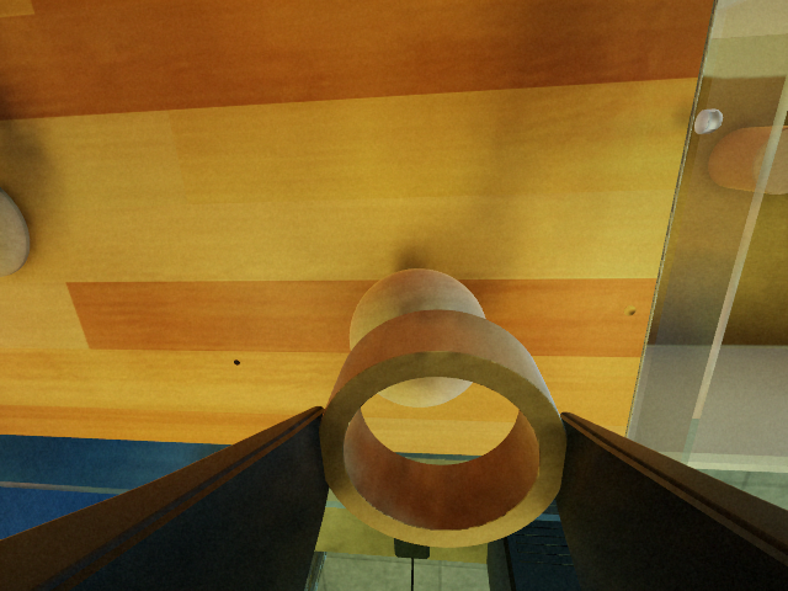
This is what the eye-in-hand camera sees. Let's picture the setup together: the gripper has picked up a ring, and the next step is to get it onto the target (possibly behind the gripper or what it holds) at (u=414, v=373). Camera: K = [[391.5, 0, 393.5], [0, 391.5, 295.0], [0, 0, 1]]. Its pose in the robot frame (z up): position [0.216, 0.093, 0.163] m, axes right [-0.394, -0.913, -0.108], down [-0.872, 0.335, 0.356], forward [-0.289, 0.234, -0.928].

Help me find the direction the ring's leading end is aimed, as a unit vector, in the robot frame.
[0.01, 0.01, -1.00]
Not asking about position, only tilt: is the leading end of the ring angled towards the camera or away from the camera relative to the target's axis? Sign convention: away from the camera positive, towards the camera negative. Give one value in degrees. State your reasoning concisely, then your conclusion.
If it were straight, the ring would be seen about 36° from end-on
It's seen about 37° from end-on
Its tail end leans 37 - 36 = 1° away from the camera, so its leading end points towards the camera
=> -1
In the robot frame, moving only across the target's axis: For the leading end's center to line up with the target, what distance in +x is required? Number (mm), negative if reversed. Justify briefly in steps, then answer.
Move right ≈ -5.7 mm, along [-0.42, -0.91, 0.00]
Move away from the camera ≈ 5.1 mm, along [-0.91, 0.42, 0.00]
x: -5.7 × -0.42 + 5.1 × -0.91 = -2.2 mm
=> -2.2
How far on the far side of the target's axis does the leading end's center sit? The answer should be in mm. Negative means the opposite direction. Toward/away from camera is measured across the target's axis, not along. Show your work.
Leading end at [437, 402], target at [414, 373]
Gap along the axis ≈ 18.5 mm
Pushed straight on, it lands at [438, 356]
Its miss has a component of 18.0 px towards the camera
Scale that way ≈ 3.51 px/mm
Offset = 18.0 / 3.51 = 5.1 mm
=> -5.1
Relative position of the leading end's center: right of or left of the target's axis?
right
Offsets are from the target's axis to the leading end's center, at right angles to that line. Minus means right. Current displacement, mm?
-5.7 mm
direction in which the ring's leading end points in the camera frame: [0.09, -0.36, 0.93]
